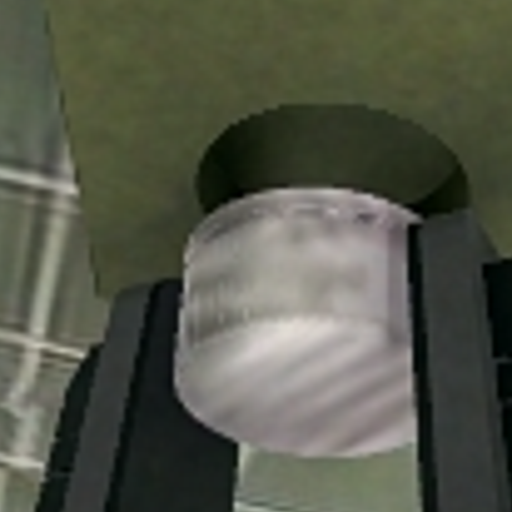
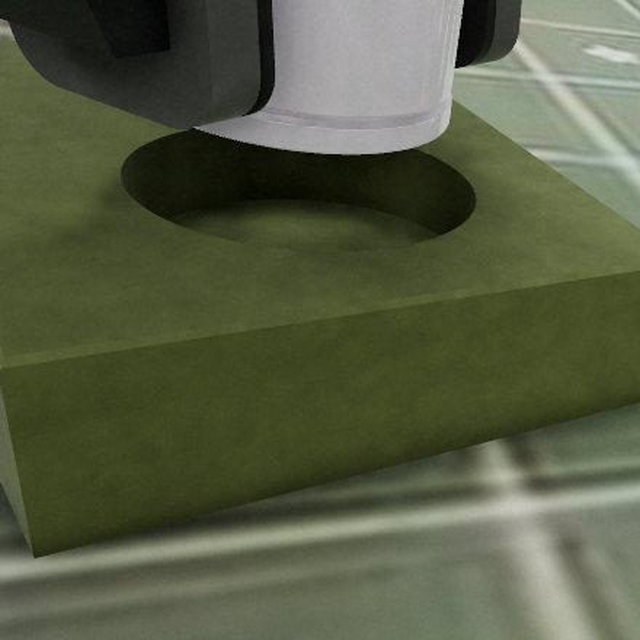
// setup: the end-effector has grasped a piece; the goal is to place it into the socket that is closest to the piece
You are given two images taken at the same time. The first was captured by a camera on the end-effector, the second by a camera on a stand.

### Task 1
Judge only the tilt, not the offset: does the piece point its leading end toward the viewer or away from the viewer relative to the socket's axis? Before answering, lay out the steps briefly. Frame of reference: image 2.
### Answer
If it were straight, the piece would be seen about 72° from end-on
It's seen about 70° from end-on
Its back end leans 72 - 70 = 2° toward the viewer, so its leading end points away from the viewer
So: Away
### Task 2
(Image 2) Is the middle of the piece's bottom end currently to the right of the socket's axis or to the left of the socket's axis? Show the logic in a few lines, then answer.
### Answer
Leading end at (291, 90), socket at (309, 180)
Gap along the axis ≈ 9.8 mm
Pushed straight in, it lands at (293, 181)
Its miss has a component of 15.8 px to the left
Scale that way ≈ 10.08 px/mm
Offset = 15.8 / 10.08 = 1.6 mm
So: Left
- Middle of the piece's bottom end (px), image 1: (315, 262)
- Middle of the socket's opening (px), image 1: (330, 196)
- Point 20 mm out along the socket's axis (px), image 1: (327, 345)
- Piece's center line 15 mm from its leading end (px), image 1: (315, 389)
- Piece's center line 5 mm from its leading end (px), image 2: (293, 42)
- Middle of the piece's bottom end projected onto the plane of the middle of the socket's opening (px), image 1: (318, 195)
